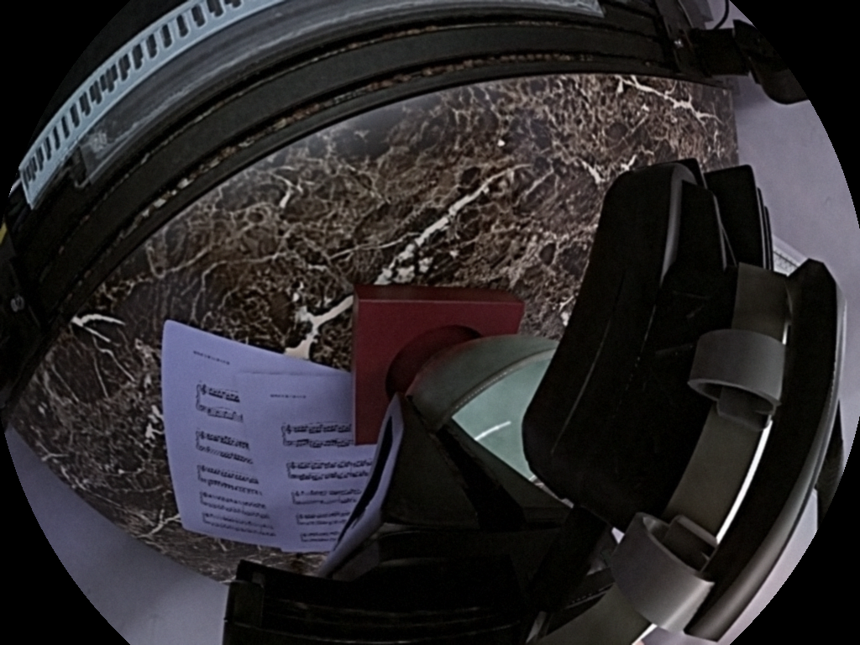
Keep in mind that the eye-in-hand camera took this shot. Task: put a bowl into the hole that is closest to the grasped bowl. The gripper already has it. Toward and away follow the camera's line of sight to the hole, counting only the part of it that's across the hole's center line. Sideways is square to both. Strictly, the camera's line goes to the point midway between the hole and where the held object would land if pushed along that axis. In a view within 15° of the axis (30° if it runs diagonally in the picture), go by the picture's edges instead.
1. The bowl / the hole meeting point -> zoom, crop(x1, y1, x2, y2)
crop(300, 240, 570, 510)
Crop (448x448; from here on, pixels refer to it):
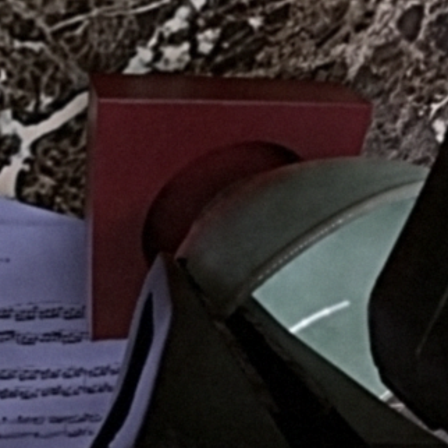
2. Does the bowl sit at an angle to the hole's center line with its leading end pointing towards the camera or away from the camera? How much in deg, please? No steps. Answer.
Towards, 3.9 deg
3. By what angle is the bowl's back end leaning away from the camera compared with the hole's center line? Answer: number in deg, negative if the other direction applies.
3.9
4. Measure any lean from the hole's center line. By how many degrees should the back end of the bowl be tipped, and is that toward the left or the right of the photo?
3.3°, toward the left.
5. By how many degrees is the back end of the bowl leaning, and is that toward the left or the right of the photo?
3.3°, toward the right.
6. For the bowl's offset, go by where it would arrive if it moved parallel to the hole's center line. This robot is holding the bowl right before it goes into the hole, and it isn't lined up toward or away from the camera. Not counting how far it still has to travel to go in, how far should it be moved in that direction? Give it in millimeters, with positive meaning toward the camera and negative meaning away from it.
-1 mm
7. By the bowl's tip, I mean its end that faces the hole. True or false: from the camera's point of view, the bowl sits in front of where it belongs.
True
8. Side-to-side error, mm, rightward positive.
4 mm
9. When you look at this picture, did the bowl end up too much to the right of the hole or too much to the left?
right
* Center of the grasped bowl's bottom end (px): [253, 238]
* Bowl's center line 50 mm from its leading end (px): [327, 332]
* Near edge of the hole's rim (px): [190, 160]
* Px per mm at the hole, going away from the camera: 1.9
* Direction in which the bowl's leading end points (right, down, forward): [-0.40, -0.44, 0.81]
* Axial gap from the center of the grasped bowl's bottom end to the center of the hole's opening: 0.011 m
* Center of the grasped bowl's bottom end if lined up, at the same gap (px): [246, 246]
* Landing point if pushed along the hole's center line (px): [242, 222]
